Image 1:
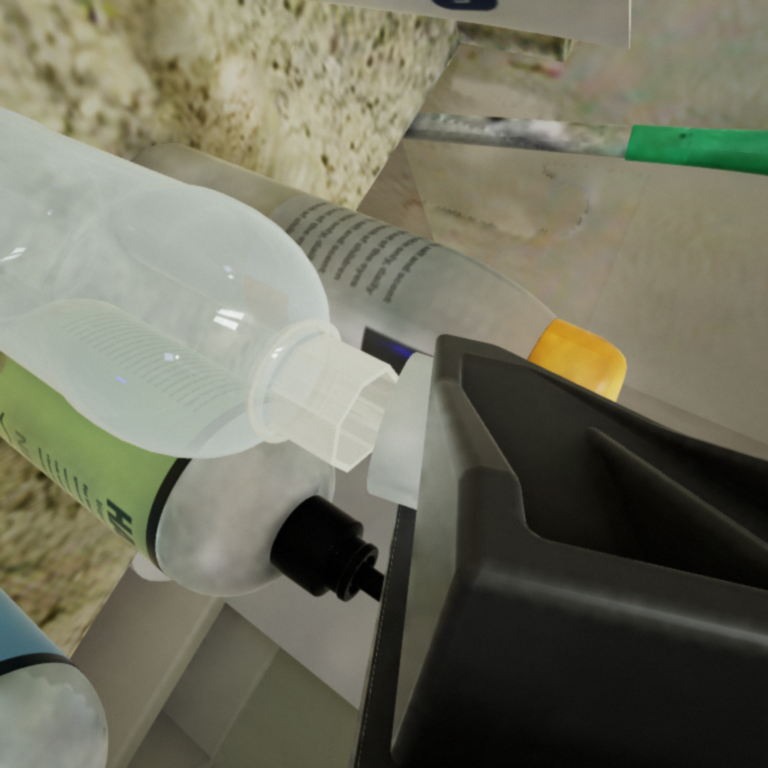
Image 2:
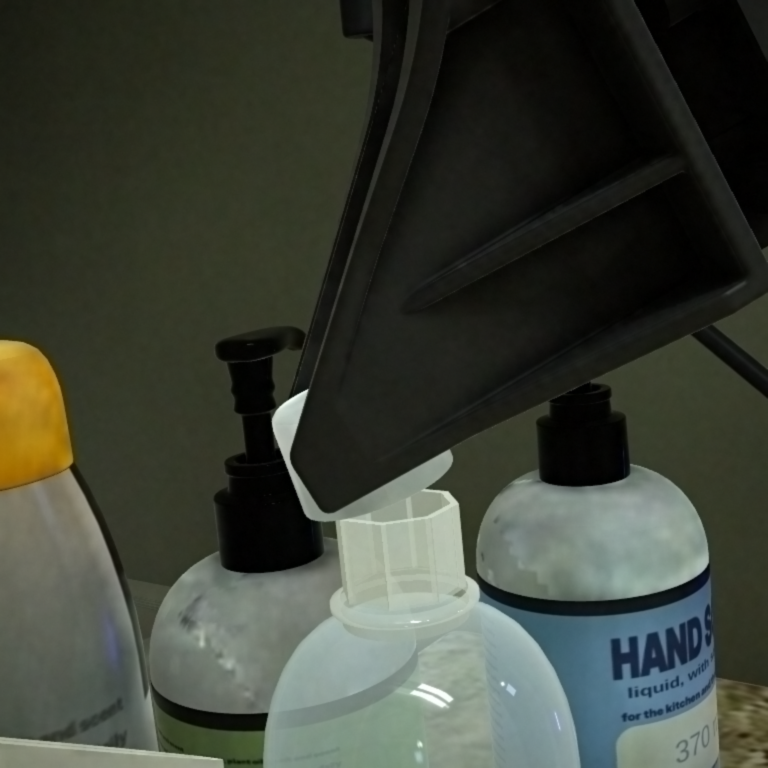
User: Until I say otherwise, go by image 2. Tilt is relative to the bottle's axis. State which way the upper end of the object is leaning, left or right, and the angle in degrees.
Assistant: Left, 14.7 degrees
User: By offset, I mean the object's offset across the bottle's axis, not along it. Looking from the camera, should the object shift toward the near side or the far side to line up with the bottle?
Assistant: Far side
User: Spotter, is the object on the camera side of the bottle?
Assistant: Yes
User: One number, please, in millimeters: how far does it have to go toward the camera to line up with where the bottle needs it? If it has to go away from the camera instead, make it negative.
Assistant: -0.6 mm
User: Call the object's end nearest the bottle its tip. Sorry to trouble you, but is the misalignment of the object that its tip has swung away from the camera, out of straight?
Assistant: Yes
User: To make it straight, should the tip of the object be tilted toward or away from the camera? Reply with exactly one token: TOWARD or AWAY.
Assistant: TOWARD
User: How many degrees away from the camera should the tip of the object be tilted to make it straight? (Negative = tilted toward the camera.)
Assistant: -2.0°
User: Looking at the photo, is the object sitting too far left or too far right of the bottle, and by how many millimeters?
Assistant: Too far left, 2.6 mm
